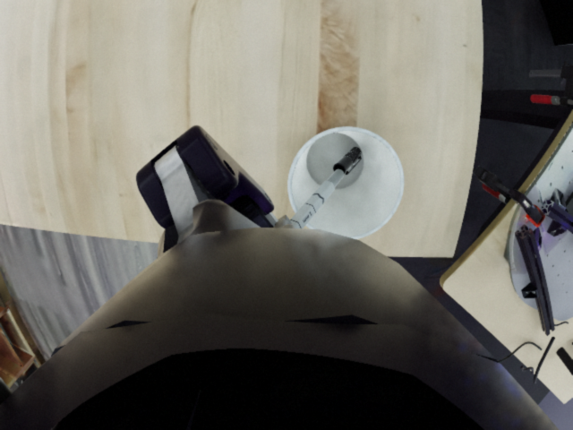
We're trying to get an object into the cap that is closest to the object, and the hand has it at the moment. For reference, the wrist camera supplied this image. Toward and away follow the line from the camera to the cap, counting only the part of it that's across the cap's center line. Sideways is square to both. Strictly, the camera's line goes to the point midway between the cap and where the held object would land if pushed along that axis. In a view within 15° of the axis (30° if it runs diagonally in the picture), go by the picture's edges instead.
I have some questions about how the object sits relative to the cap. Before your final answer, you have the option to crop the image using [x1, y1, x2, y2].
[270, 130, 370, 230]
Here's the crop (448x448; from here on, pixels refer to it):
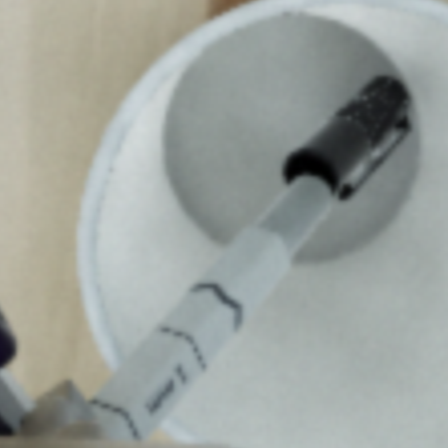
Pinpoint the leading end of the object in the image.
[310, 196]
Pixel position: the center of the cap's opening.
[309, 177]
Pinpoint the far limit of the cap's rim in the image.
[295, 192]
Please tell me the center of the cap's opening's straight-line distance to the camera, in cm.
26.7 cm
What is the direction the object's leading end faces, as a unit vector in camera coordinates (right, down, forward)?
[0.48, -0.50, 0.72]
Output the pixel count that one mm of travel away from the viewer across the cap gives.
4.1
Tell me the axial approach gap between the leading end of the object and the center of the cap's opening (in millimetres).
9.6 mm
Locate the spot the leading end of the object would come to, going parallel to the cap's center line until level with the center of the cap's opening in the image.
[329, 176]
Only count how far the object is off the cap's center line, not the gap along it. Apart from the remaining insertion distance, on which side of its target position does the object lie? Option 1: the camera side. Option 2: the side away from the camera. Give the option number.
1
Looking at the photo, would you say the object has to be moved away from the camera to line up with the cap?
Yes
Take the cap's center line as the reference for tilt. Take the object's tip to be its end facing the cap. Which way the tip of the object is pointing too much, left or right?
It points too much to the left.
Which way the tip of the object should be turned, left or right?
It should be turned to the right.
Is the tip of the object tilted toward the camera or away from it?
away
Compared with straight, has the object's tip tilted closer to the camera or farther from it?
Farther from the camera.
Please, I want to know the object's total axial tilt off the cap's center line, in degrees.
4°
